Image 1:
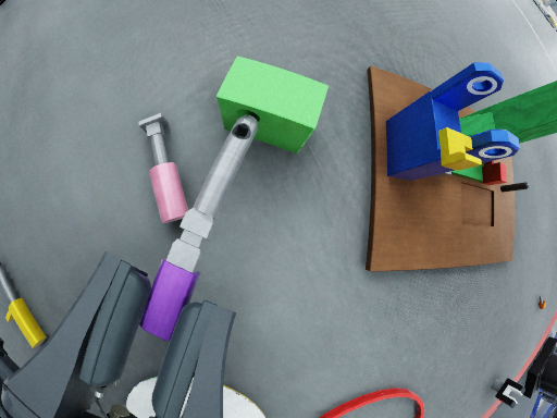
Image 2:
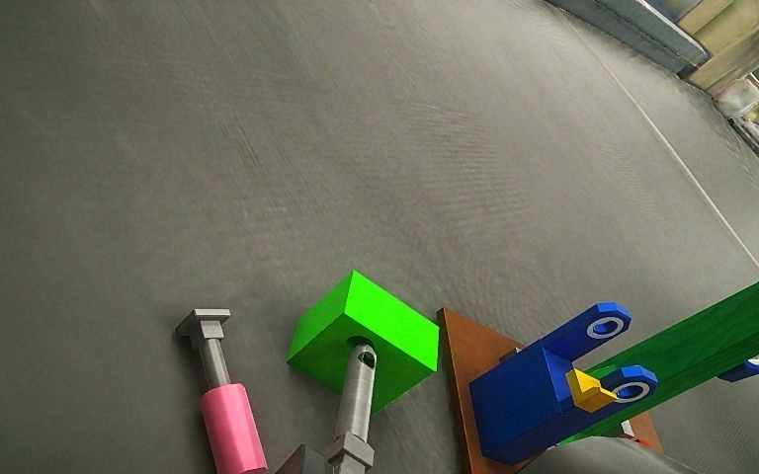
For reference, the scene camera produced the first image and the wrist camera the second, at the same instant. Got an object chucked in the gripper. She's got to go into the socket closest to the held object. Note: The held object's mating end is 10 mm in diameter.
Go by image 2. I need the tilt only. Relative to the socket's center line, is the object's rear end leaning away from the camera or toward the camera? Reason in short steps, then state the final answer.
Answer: If it were straight, the object would be seen about 48° from end-on
It's seen about 39° from end-on
Its rear end leans 48 - 39 = 9° toward the camera, so its leading end points away from the camera
So: Toward

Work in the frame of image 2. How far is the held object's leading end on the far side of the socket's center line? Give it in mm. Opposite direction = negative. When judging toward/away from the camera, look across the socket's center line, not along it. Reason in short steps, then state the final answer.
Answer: Image 2: leading end at x=363, y=351, socket at x=359, y=346
Image 1: leading end at x=250, y=119, socket at x=248, y=115
Let g be the gap along the axis, d the offset away from image 2's camera, and s the offset to the right in image 2
s ≈ 1.8 mm
In image 2 it looks 1.4 mm out along the axis: 0.74 g + 0.67 d = 1.4
In image 1 it looks 1.4 mm across the axis (right is positive): 0.64 d + 0.77 s = 1.4
Solving: g = 1.9 mm, d = 0.0 mm
So: 0.0
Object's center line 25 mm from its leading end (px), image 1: x=225, y=167
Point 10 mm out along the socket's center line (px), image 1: x=240, y=135
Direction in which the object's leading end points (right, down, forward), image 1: [0.35, -0.90, 0.24]
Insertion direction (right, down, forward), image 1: [0.31, -0.95, 0.09]
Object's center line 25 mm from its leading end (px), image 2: x=356, y=398
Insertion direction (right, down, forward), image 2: [0.11, -0.61, 0.79]
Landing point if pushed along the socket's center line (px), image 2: x=364, y=347
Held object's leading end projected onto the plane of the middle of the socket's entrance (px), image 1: x=251, y=116
